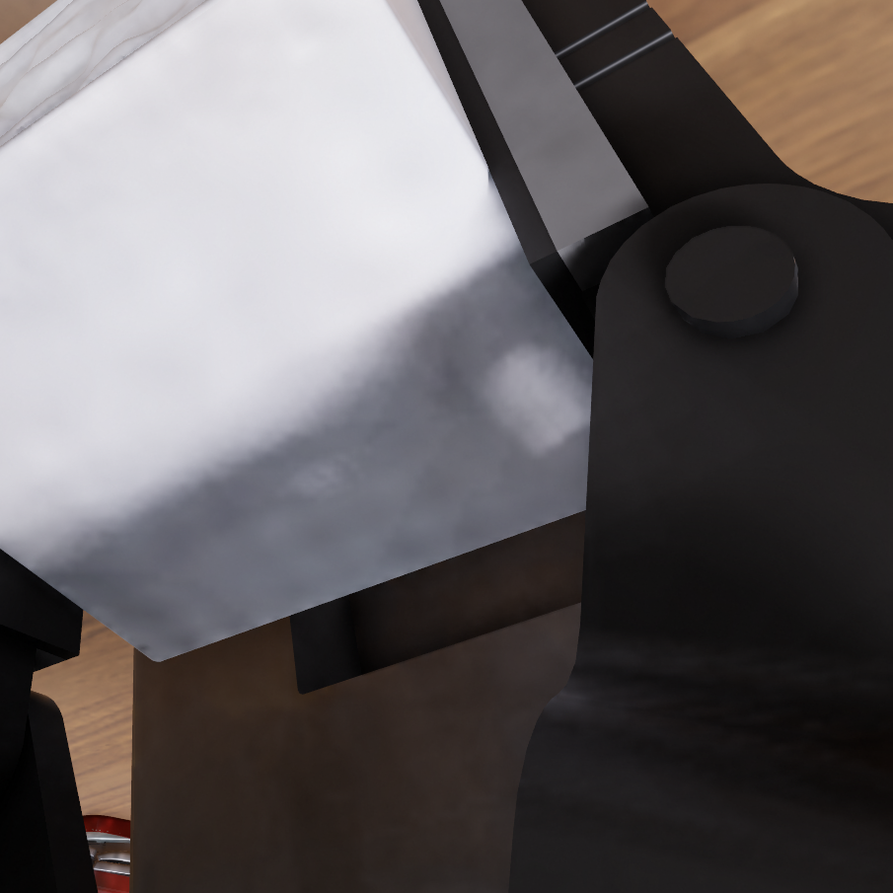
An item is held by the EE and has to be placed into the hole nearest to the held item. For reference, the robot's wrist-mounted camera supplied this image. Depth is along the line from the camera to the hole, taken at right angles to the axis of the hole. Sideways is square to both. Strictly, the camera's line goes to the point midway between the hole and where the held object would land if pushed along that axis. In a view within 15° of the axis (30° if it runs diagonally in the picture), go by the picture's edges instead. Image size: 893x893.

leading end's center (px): (368, 393)

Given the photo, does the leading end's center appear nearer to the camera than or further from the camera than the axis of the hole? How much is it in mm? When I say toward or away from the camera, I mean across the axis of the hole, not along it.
10.3 mm nearer

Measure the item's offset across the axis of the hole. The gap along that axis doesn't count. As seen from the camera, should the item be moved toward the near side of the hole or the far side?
far

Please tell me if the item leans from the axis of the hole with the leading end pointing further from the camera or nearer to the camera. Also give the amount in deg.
10 deg nearer

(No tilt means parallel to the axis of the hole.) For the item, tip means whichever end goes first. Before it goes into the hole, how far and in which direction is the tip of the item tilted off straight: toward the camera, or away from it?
10° toward the camera
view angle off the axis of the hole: 35 deg
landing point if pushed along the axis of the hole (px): (484, 493)

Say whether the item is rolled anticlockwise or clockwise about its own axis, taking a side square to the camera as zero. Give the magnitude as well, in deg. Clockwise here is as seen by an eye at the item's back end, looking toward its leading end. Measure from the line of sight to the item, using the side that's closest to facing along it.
24 deg clockwise
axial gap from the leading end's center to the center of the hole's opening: 31.8 mm
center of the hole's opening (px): (429, 460)

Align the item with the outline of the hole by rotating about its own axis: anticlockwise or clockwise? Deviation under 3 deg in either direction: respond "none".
none

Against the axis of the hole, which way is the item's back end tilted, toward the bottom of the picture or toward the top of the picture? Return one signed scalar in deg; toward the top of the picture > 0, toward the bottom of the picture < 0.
7
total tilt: 12 deg
